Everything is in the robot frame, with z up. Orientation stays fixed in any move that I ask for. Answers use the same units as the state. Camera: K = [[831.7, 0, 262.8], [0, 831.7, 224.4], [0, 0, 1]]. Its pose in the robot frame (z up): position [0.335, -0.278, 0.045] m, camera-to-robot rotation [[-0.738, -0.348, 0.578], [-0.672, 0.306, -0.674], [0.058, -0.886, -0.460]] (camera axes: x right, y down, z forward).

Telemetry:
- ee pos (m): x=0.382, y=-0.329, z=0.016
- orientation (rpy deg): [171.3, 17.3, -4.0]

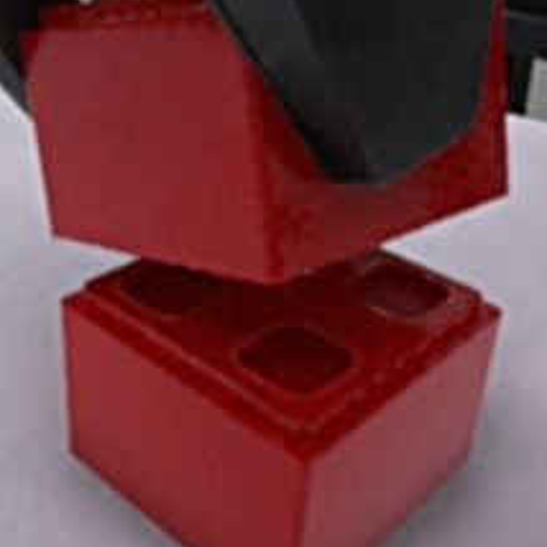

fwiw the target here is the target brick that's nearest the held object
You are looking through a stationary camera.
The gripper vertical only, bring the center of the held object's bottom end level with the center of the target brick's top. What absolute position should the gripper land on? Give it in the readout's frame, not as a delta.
x=0.382, y=-0.329, z=0.009
